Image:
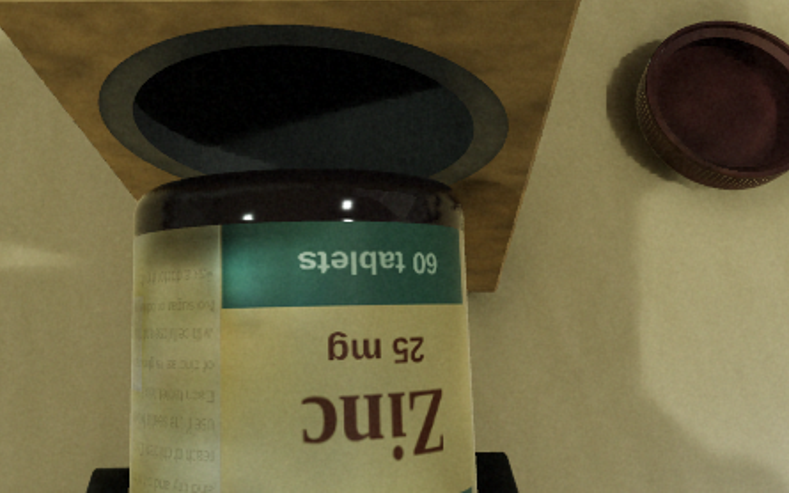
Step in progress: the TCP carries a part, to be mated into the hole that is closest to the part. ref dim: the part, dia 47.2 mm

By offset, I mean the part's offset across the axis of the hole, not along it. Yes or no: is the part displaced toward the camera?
No
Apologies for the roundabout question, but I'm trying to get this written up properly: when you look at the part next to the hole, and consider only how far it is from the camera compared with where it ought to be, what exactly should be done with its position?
Move it closer to the camera
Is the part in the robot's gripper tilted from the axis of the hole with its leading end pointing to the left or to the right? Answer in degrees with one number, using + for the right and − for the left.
-5
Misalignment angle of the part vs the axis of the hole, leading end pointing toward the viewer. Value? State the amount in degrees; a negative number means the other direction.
13
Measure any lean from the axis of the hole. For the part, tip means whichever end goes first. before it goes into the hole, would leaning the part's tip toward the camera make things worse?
yes
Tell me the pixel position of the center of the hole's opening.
(303, 131)
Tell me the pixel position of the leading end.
(298, 190)
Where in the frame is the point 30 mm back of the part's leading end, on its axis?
(302, 403)
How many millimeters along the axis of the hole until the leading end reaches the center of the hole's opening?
6.0 mm
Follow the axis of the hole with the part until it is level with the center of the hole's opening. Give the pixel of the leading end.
(301, 152)
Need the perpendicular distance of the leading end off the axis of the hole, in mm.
7.3 mm
